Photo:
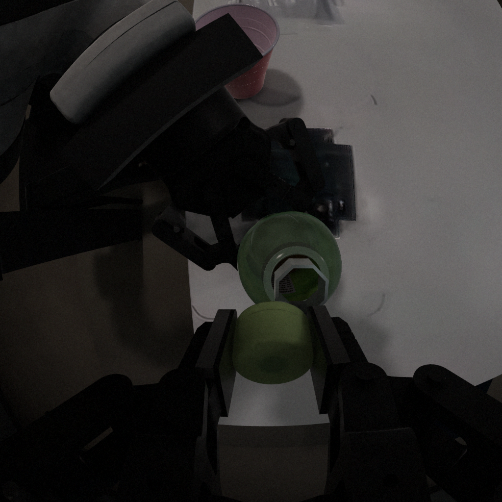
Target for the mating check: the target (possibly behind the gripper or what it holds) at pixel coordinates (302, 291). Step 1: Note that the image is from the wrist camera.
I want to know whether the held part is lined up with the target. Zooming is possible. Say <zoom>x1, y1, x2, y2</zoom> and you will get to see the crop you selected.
<zoom>190, 260, 370, 440</zoom>
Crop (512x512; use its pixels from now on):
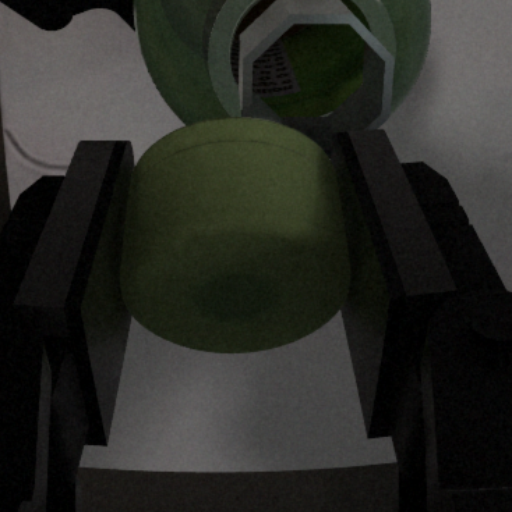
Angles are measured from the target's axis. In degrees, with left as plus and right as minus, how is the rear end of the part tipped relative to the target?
+3.8°
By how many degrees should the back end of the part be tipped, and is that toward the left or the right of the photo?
3.8°, toward the right.
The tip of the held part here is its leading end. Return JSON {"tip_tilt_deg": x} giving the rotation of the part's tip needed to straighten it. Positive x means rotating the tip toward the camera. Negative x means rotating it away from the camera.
{"tip_tilt_deg": -19.0}
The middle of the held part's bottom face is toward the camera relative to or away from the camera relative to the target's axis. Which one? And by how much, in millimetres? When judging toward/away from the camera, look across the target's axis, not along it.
away, 10.1 mm
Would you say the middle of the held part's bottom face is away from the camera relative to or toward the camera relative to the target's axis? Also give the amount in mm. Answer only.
away, 10.1 mm
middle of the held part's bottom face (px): [233, 196]
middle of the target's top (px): [318, 88]
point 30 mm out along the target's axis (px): [356, 174]
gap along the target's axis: 8.1 mm
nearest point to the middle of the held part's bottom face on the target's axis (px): [326, 107]
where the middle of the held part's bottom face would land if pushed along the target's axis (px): [232, 172]
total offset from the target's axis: 18.1 mm
